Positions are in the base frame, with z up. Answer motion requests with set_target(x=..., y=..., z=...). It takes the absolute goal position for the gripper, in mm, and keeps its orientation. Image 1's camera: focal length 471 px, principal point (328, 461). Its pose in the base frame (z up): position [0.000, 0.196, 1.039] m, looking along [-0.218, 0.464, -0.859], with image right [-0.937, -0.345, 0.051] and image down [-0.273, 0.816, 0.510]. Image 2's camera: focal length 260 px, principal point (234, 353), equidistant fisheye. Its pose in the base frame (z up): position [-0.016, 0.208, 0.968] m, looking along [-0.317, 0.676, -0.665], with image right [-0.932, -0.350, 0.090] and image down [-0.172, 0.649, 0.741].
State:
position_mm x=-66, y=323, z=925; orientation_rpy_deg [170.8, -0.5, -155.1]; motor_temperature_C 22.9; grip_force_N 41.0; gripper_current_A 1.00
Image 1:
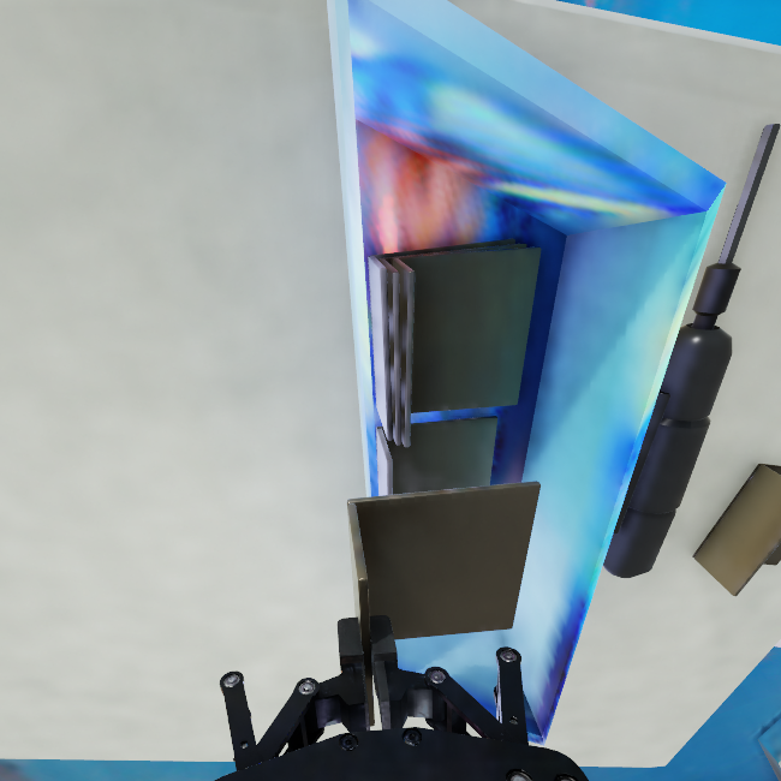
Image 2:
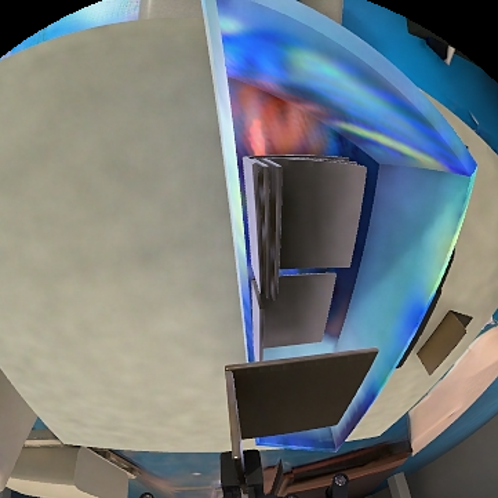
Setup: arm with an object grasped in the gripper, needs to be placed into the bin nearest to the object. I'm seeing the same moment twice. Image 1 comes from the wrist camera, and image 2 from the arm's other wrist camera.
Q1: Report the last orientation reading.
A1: [170.8, -0.5, -155.1]

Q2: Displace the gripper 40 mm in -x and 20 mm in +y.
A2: set_target(x=-106, y=343, z=925)
